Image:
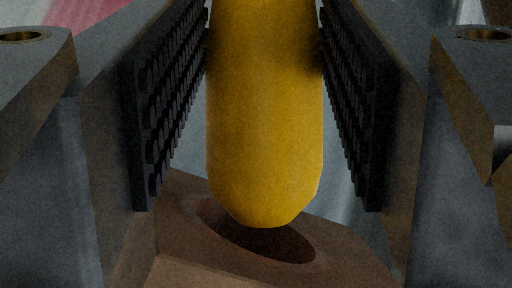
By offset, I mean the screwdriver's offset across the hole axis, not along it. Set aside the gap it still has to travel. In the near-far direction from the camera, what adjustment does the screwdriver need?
Move it farther from the camera.
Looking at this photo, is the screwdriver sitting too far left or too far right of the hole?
It's sitting too far right.
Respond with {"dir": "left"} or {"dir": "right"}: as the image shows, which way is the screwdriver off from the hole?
{"dir": "right"}
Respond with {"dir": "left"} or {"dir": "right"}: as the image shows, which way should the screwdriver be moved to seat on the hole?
{"dir": "left"}
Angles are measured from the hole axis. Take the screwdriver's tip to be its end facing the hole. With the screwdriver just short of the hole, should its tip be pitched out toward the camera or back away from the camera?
Out toward the camera
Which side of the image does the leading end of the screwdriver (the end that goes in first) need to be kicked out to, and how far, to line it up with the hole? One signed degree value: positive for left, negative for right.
23°
